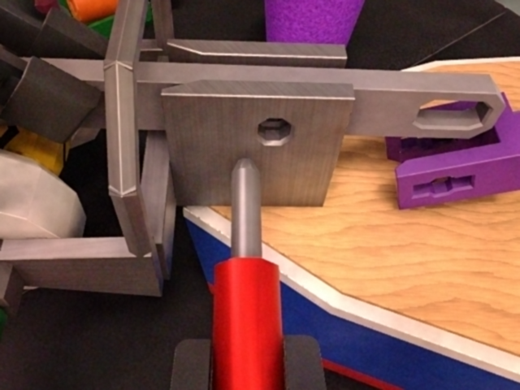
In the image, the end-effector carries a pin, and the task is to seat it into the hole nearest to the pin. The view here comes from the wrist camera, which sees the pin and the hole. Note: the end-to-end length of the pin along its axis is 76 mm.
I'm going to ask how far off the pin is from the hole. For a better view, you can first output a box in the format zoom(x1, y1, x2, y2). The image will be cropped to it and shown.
zoom(150, 70, 310, 230)
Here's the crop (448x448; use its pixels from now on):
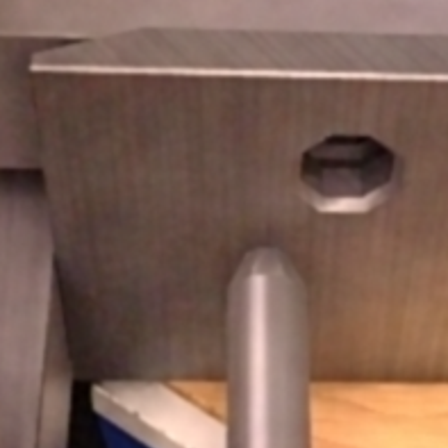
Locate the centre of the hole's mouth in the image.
(348, 174)
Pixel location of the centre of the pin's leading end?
(266, 256)
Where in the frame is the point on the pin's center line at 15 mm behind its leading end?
(267, 383)
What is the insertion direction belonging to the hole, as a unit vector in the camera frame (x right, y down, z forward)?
[-0.02, -0.82, 0.57]
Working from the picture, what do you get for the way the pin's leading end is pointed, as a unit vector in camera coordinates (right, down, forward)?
[-0.02, -0.86, 0.51]
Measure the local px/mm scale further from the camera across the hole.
6.8
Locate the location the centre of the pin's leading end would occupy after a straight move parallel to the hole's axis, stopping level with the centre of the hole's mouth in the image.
(266, 234)
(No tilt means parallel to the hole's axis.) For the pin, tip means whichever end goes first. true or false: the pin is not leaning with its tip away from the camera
true
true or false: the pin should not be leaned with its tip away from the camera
false
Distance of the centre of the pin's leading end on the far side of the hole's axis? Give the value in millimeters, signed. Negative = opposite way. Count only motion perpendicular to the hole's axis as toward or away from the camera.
9
